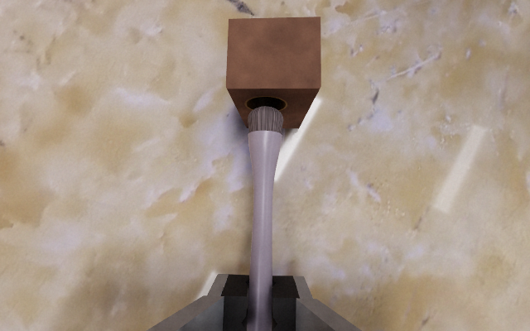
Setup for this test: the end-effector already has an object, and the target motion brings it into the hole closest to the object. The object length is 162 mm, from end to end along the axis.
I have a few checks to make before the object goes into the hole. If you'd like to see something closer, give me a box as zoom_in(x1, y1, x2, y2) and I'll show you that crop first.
zoom_in(170, 40, 380, 250)
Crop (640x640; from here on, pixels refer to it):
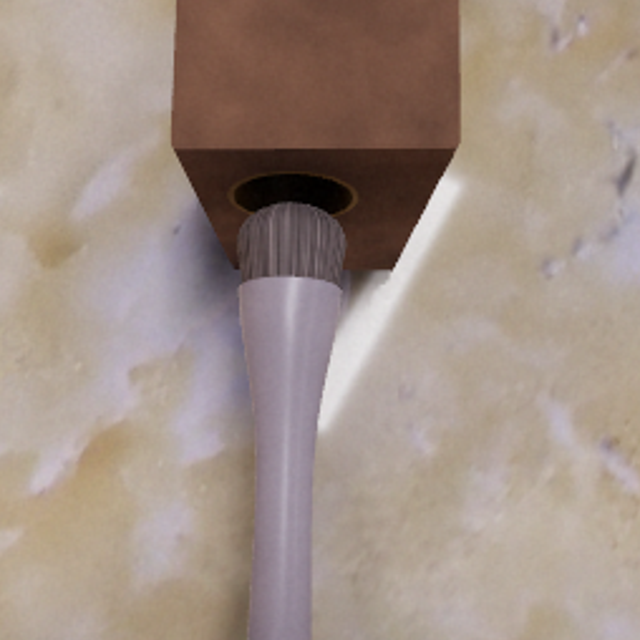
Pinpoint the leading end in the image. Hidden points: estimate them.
(292, 208)
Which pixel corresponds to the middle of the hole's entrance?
(293, 199)
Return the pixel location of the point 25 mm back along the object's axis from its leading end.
(287, 366)
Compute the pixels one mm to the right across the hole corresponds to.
6.2
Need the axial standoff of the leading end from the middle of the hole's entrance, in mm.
2.3
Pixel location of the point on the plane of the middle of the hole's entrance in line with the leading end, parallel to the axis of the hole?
(292, 194)
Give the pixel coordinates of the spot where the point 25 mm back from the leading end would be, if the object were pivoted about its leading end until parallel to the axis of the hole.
(289, 366)
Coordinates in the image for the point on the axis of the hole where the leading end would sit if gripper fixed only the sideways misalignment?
(292, 212)
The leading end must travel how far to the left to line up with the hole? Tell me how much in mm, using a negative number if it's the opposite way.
-0.1
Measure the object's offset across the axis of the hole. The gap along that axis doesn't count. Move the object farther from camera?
Yes
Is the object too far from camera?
No
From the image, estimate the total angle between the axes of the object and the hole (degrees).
1
